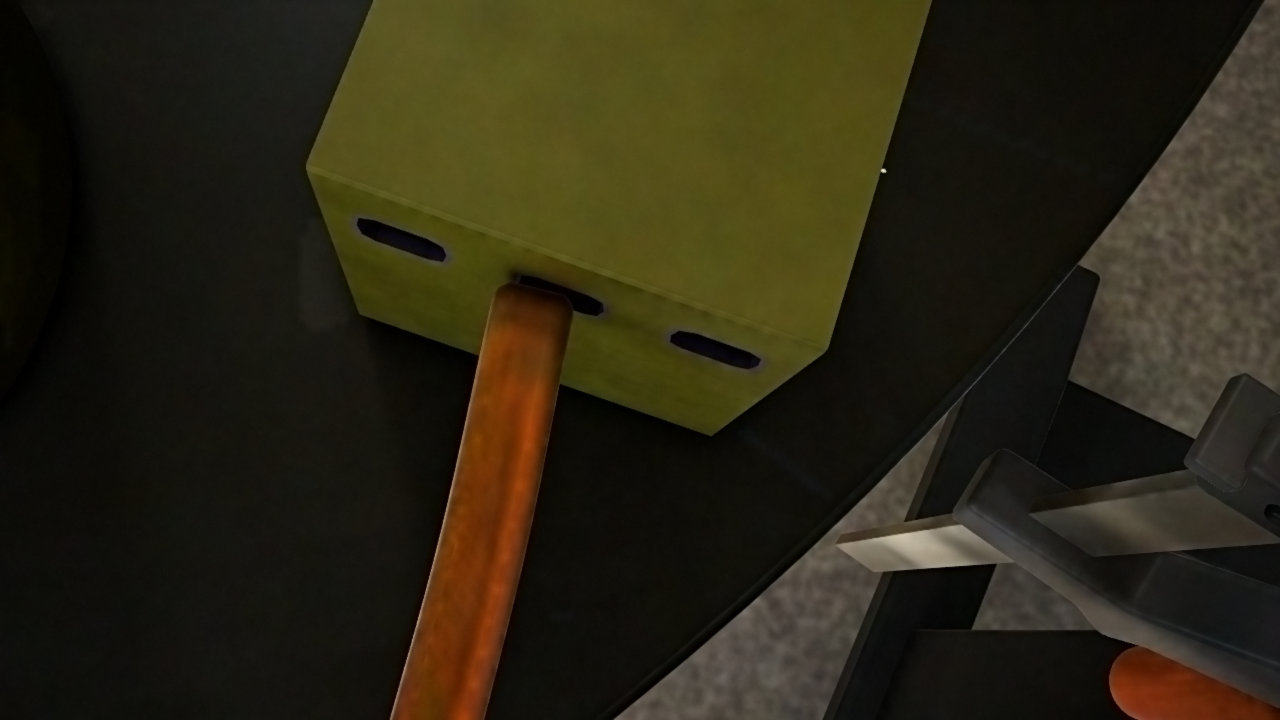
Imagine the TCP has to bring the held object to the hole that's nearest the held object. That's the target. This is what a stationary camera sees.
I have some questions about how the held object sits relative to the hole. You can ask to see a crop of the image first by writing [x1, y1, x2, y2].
[220, 180, 680, 640]
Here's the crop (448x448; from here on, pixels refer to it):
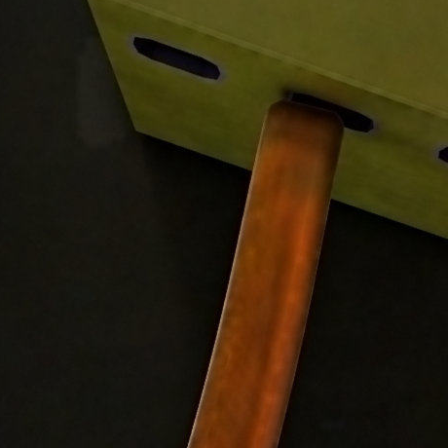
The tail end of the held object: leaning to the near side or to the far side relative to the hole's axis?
Near side
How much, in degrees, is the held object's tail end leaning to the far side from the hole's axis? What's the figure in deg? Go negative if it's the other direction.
-3
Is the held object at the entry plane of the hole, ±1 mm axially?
Yes
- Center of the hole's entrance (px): [330, 112]
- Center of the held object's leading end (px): [307, 109]
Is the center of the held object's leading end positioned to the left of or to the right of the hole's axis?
Left
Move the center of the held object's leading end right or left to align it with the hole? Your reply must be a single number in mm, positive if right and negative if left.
3
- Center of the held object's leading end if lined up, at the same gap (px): [328, 119]
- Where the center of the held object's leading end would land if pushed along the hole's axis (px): [310, 101]
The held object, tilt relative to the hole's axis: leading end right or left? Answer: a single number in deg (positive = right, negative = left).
-6
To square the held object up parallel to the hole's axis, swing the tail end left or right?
Left
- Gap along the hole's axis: 1 mm
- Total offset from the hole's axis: 3 mm
